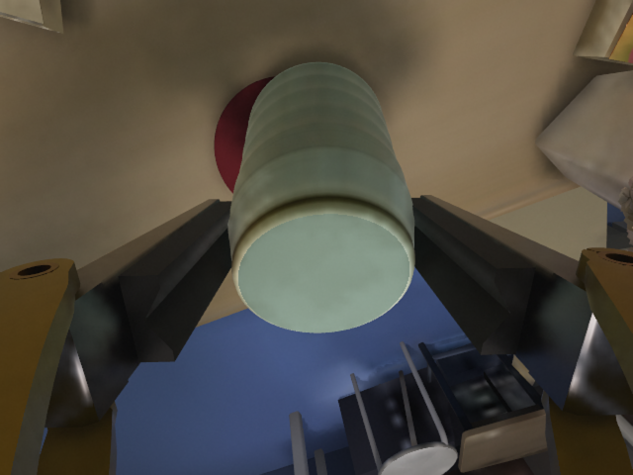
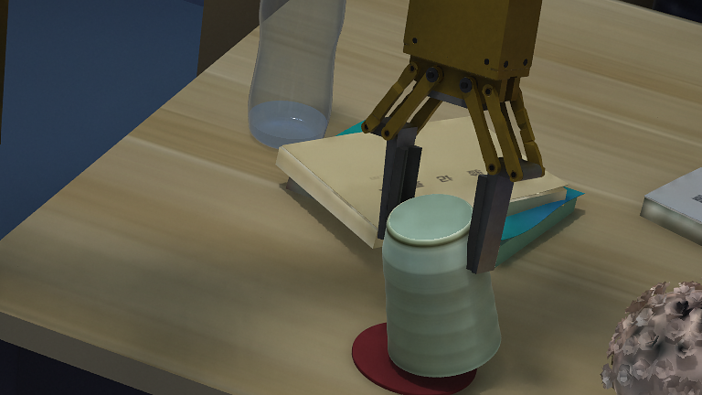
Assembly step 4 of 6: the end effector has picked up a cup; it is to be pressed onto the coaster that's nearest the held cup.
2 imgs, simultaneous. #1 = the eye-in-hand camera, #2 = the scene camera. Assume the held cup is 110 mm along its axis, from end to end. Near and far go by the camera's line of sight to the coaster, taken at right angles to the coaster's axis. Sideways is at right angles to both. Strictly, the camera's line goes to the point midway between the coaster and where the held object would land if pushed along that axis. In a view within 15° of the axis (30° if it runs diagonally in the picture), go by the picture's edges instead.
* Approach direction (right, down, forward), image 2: [-0.12, 0.86, 0.50]
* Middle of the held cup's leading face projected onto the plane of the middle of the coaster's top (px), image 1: (312,134)
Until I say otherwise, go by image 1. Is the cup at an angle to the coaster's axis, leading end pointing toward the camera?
Yes
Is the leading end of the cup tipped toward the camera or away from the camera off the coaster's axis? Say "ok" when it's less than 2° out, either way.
Toward
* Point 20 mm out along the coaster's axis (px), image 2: (418,333)
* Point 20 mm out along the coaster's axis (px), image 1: (292,165)
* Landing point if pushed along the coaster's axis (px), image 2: (441,359)
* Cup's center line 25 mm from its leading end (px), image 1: (317,160)
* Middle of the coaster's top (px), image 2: (414,356)
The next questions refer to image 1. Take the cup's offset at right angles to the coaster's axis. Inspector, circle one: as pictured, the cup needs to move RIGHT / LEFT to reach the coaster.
Left
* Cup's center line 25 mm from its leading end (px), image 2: (441,315)
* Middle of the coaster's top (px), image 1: (289,155)
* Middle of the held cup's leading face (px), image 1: (316,140)
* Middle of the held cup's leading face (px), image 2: (444,343)
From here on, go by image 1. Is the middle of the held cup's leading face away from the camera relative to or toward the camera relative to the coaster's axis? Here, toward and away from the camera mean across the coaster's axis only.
Toward
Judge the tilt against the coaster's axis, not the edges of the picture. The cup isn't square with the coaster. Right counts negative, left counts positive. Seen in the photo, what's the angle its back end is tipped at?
11°
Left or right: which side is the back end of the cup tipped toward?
Left
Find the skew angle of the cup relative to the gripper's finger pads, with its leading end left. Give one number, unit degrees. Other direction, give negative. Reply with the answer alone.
1
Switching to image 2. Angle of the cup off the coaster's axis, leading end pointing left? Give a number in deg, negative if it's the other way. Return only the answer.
-12
